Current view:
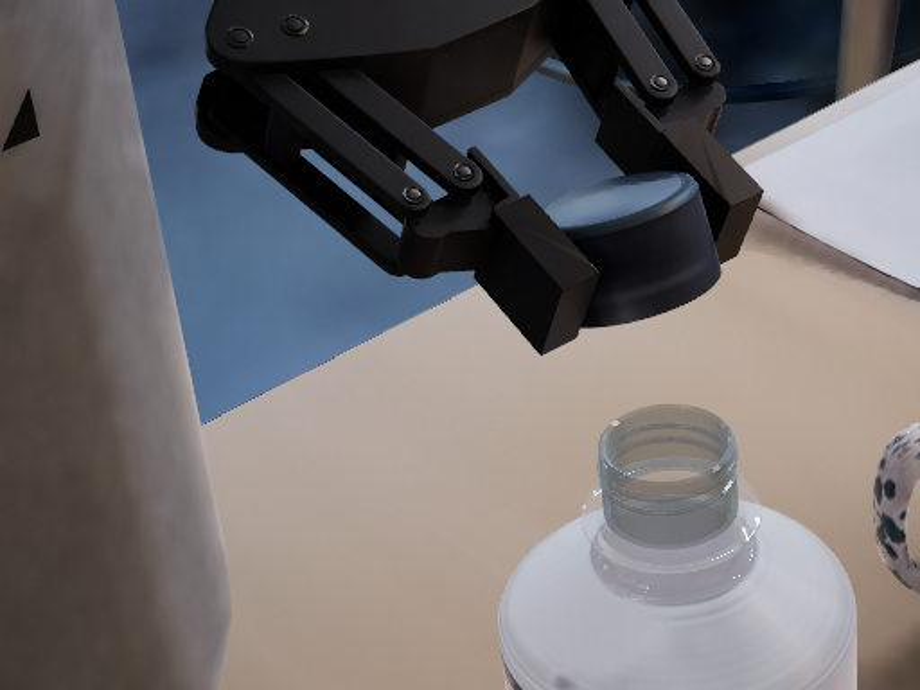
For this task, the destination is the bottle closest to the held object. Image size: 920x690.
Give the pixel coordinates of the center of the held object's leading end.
(635, 294)
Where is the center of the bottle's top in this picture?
(666, 442)
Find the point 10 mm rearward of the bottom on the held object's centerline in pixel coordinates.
(621, 240)
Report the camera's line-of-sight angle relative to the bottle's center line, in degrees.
54 degrees
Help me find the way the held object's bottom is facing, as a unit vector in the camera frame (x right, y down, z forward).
[0.27, 0.92, 0.29]
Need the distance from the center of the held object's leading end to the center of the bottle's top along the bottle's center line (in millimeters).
30.7 mm
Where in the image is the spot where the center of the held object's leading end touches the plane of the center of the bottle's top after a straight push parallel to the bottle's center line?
(646, 437)
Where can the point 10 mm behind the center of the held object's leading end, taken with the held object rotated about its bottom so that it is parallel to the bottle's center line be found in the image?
(631, 245)
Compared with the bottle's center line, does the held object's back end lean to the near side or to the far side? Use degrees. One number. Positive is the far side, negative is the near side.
+15
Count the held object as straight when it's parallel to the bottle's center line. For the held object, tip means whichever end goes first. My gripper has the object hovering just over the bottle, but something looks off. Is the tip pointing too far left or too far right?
Too far right.
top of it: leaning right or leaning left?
left
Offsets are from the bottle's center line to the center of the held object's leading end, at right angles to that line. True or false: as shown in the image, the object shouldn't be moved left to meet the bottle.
True
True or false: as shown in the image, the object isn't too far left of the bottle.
False
